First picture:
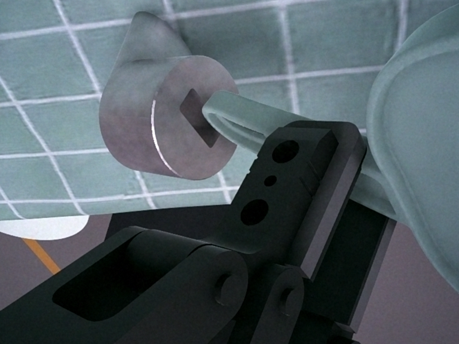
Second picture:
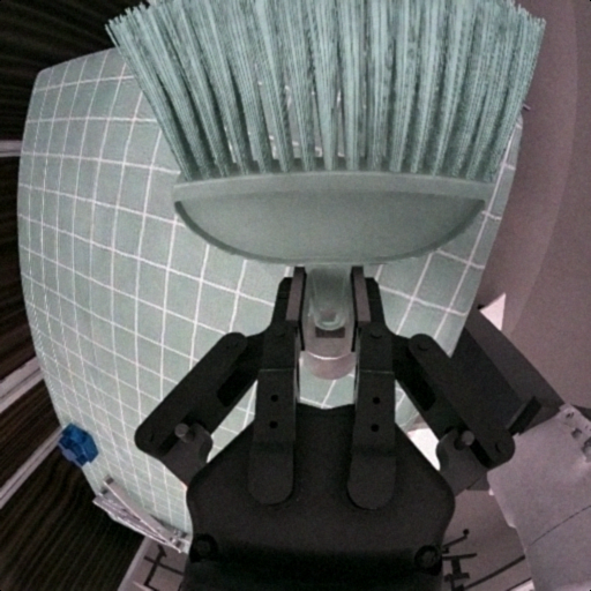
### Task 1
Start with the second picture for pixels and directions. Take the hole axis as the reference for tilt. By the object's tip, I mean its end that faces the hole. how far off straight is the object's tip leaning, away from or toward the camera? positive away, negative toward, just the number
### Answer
+15°
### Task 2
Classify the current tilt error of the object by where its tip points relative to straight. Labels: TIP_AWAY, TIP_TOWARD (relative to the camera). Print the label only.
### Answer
TIP_AWAY
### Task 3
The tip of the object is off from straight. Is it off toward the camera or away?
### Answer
away
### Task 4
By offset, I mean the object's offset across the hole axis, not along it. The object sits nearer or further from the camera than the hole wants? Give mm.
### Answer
Further, 3.5 mm.
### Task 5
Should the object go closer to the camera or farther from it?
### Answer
Closer
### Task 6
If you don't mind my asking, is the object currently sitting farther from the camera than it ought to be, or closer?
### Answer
farther
